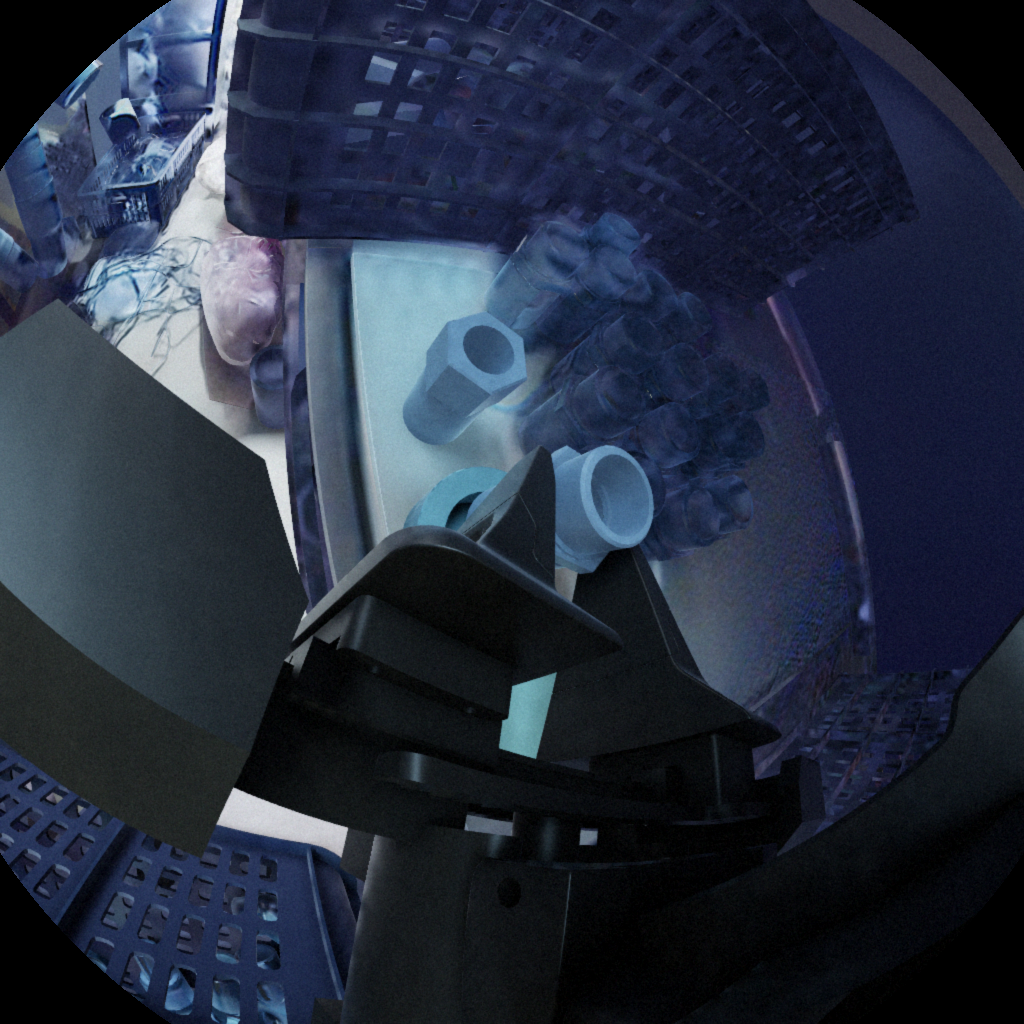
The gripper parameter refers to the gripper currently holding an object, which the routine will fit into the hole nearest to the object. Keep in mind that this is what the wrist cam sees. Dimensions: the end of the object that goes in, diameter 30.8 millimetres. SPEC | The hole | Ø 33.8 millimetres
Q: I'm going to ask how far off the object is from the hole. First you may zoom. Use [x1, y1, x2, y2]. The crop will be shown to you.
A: [430, 410, 680, 660]
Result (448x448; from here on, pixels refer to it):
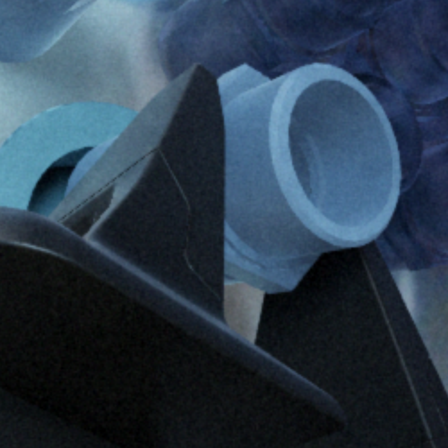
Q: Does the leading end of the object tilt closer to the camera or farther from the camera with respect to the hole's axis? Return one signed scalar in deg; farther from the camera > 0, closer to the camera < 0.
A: -4.2
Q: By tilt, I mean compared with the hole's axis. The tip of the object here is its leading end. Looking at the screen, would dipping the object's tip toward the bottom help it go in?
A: Yes
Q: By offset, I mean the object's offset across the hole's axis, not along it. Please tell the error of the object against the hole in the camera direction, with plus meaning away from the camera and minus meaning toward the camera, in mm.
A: +3.5 mm
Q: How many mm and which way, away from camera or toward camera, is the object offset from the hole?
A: 3.5 mm away from the camera.
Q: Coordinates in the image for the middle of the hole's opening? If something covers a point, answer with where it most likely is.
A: [107, 229]
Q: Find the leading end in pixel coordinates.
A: [133, 216]
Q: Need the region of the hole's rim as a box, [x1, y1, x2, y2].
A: [26, 146, 181, 314]
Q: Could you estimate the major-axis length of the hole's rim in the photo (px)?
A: 170 px
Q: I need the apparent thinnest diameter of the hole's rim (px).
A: 152 px
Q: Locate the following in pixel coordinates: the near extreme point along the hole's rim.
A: [31, 256]
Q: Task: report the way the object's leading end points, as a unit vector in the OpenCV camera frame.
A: [-0.53, 0.19, 0.83]
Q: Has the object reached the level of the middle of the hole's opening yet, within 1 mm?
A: No
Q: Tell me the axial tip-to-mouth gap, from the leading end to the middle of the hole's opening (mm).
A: 5.5 mm
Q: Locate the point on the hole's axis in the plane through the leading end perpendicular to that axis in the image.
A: [119, 224]
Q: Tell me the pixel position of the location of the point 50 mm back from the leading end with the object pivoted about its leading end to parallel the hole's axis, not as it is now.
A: [293, 157]
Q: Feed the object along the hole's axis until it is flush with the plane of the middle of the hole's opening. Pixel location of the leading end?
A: [121, 221]
